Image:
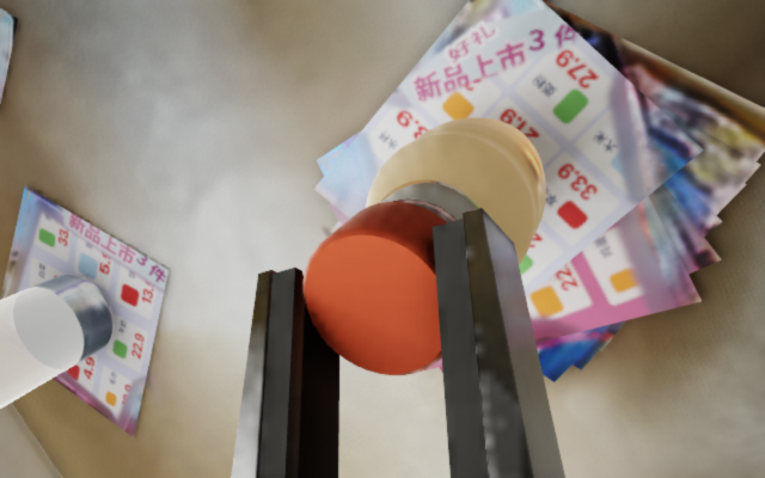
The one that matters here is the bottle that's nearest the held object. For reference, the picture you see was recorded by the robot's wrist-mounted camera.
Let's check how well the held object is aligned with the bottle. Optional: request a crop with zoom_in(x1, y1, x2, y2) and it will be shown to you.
zoom_in(320, 140, 570, 390)
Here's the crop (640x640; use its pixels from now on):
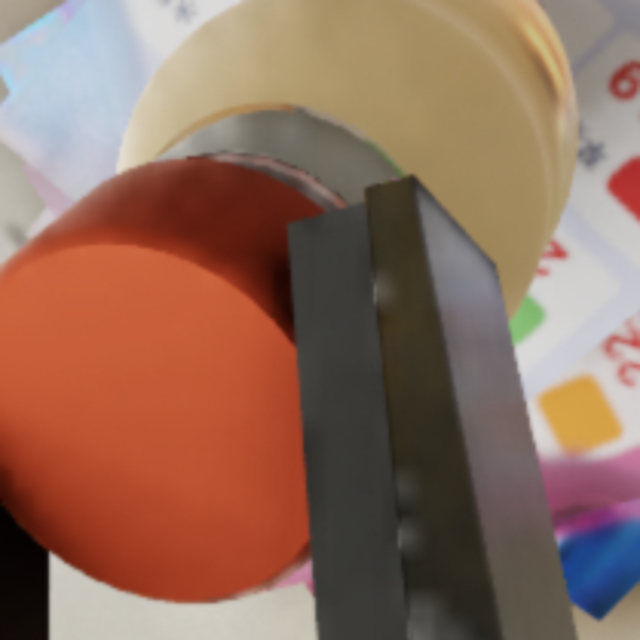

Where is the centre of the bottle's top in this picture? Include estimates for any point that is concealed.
[237, 305]

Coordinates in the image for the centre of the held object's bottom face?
[209, 339]

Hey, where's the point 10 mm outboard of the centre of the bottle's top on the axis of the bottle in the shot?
[211, 336]

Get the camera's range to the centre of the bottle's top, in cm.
15.5 cm

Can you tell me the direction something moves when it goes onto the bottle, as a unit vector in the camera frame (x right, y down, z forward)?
[0.32, -0.28, 0.91]

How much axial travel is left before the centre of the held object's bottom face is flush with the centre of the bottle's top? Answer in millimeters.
6.4 mm

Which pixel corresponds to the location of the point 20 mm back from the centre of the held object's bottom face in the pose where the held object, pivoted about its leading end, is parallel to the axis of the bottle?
[148, 412]

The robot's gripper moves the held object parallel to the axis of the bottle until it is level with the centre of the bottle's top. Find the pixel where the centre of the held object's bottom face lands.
[226, 320]

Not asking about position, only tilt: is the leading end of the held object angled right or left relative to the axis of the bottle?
Right

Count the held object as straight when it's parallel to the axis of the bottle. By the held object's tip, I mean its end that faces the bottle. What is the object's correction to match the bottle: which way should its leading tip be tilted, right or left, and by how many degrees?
Left, 3 degrees

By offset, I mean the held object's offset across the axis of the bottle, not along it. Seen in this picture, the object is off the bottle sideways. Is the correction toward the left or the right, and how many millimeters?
Toward the right, 1.2 mm

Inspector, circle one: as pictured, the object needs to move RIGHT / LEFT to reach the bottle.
Right

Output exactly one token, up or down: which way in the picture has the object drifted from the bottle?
down

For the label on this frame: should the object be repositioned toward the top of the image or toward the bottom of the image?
Top

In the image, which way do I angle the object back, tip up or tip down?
Tip down

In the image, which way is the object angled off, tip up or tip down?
Tip up
